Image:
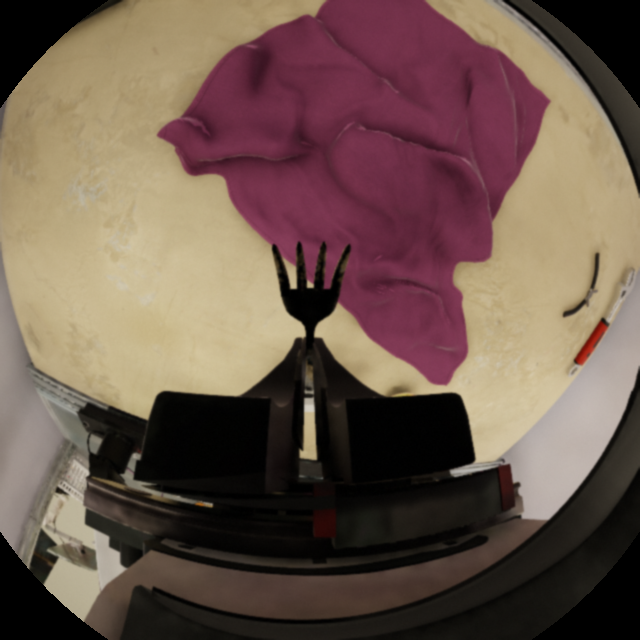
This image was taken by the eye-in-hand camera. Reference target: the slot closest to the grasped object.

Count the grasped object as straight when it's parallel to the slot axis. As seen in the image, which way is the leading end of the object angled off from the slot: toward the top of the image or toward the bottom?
top
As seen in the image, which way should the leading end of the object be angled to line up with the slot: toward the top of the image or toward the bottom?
bottom
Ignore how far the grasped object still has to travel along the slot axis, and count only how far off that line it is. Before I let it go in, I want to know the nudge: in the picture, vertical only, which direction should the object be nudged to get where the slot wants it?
Down
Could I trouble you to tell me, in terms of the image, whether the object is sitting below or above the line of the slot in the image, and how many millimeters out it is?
Above, 4.8 mm
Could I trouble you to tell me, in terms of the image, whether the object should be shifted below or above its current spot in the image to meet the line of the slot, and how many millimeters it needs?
Below, 4.8 mm
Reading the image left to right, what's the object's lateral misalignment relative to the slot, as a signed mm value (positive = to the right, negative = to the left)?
+1.7 mm
